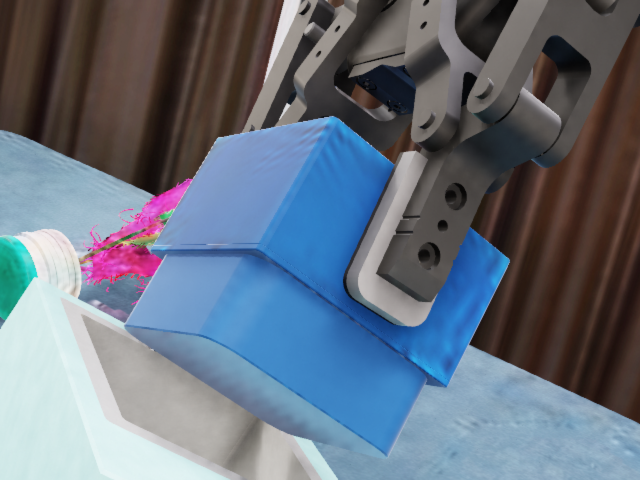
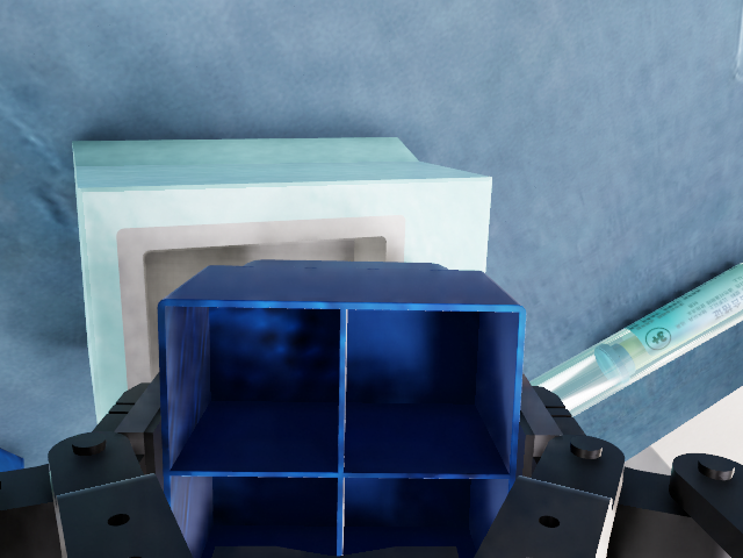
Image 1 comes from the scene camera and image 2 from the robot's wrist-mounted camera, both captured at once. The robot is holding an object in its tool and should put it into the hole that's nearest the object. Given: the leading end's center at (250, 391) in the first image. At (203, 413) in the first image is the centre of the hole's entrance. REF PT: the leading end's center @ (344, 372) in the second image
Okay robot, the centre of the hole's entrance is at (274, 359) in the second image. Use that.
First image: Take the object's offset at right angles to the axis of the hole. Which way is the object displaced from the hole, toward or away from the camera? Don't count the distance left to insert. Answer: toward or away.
toward

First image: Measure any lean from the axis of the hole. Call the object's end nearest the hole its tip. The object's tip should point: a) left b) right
a

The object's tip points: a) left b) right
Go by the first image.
b

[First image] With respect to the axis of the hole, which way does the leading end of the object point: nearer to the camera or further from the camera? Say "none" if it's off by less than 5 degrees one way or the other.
nearer

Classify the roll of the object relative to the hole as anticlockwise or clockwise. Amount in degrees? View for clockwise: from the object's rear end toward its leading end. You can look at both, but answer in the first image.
1 degree clockwise

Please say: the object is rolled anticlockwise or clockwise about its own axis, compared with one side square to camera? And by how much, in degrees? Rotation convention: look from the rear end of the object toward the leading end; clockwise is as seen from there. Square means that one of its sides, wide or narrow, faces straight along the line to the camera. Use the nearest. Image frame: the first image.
27 degrees anticlockwise
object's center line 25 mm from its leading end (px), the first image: (297, 307)
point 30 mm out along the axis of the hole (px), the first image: (266, 320)
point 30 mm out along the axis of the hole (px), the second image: (308, 404)
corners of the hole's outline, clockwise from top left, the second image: (142, 250), (386, 235), (379, 445), (157, 488)
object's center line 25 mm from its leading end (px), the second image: (343, 406)
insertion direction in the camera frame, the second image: [-0.39, -0.25, 0.88]
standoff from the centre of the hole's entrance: 15 mm
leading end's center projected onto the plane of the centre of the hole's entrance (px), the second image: (325, 352)
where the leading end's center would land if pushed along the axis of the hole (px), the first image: (217, 439)
